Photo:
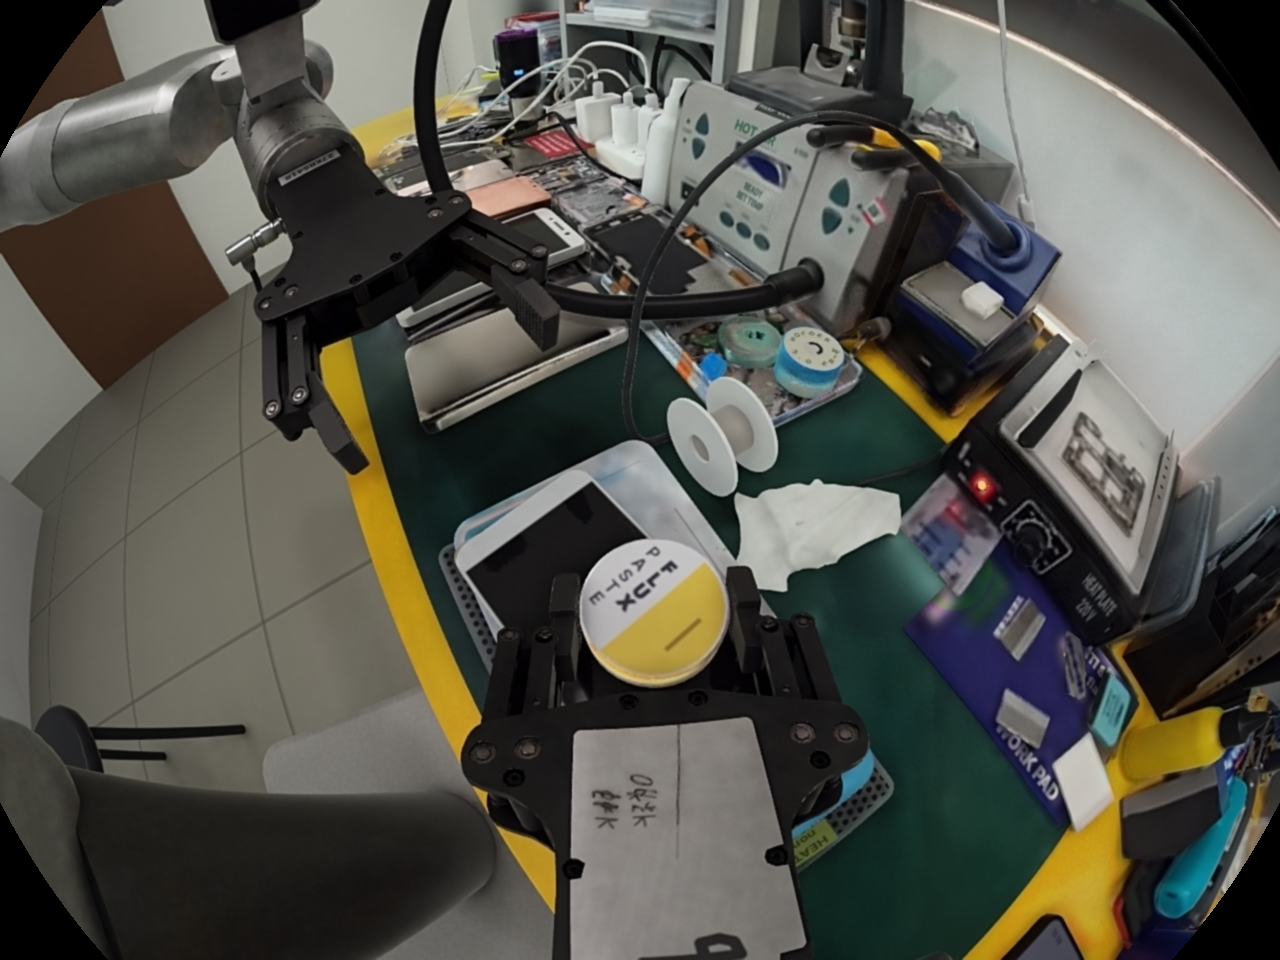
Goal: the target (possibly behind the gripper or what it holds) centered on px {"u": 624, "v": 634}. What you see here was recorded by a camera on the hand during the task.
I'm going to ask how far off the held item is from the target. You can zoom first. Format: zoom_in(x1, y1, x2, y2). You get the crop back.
zoom_in(310, 170, 1100, 960)
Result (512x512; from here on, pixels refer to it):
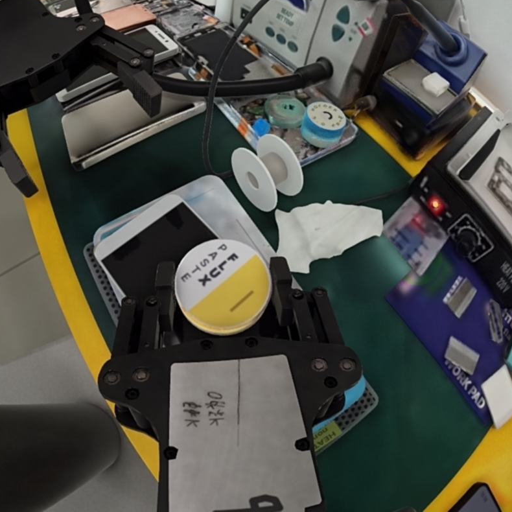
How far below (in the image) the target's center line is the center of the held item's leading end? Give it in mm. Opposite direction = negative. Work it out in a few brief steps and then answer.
Leading end at (222, 291), target at (203, 301)
Gap along the axis ≈ 3.8 mm
Pushed straight on, it lands at (222, 293)
Its miss has a component of 7.9 px up in the image
Scale that way ≈ 1.75 px/mm
Offset = 7.9 / 1.75 = 4.5 mm
Answer: -4.5
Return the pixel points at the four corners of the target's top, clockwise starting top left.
(88, 249), (175, 188), (333, 347), (241, 436)
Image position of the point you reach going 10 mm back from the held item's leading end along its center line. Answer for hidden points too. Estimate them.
(223, 285)
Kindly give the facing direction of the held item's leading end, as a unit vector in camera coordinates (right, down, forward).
[0.01, 0.56, 0.83]
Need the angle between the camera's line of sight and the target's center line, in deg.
14
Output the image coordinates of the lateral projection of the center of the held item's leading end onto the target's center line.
(203, 299)
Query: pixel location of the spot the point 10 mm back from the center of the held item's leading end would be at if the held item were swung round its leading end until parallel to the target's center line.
(223, 286)
